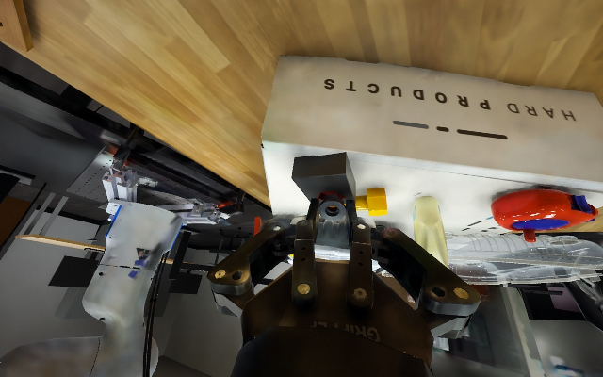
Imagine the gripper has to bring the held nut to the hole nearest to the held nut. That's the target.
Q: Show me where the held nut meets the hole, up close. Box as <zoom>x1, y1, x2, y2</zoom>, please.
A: <zoom>280, 150, 380, 250</zoom>
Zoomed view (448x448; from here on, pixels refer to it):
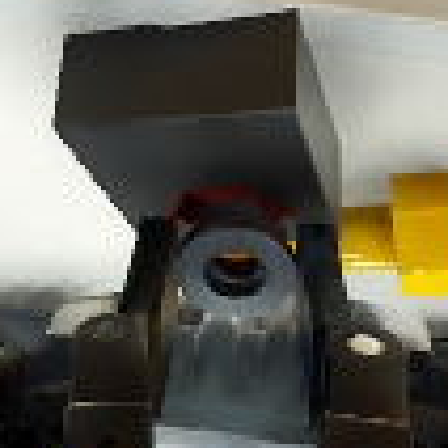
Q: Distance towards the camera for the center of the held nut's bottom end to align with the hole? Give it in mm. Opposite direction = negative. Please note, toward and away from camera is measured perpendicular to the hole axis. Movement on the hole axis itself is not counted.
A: -3.1
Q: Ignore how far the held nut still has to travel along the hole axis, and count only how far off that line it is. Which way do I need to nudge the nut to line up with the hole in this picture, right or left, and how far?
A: Left, 1.9 mm
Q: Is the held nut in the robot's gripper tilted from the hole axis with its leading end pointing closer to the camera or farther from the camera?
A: Farther
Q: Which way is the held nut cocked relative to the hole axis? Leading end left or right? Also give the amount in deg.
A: 1° left
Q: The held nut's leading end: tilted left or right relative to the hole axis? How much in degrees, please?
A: 1° left
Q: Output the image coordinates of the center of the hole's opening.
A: (227, 213)
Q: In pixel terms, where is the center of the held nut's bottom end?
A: (235, 235)
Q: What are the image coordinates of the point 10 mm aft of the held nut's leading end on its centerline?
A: (234, 269)
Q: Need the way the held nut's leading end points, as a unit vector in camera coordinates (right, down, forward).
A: [0.13, -0.60, 0.79]
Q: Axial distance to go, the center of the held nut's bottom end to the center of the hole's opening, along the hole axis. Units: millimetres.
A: 6.3 mm
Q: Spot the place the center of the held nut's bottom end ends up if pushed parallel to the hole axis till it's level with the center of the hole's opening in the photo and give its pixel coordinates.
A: (236, 207)
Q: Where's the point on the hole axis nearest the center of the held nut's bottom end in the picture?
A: (225, 241)
